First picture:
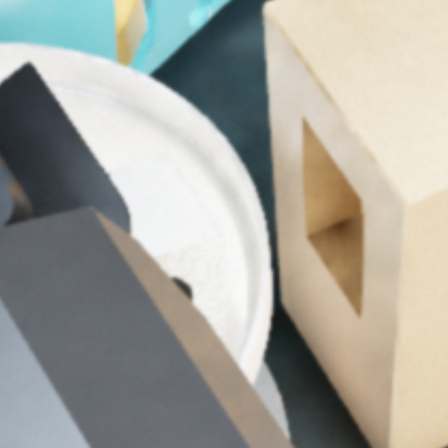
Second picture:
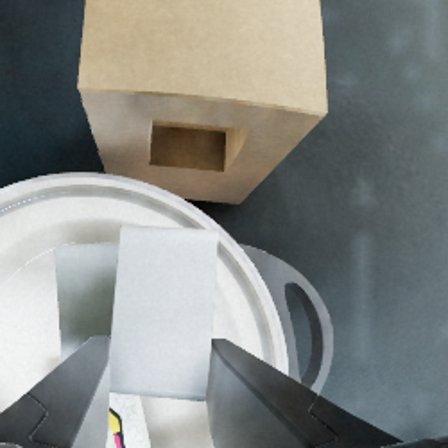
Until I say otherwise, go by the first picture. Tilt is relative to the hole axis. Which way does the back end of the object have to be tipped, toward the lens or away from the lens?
Away from the lens
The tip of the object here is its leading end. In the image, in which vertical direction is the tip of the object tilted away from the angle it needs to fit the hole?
Down
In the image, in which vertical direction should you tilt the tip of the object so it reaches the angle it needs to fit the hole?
Up
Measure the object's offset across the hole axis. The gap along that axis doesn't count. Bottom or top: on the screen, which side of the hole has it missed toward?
top
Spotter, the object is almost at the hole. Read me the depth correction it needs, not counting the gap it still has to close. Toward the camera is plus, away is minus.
+2.2 mm
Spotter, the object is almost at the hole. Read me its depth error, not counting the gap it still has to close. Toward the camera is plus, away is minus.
-2.2 mm
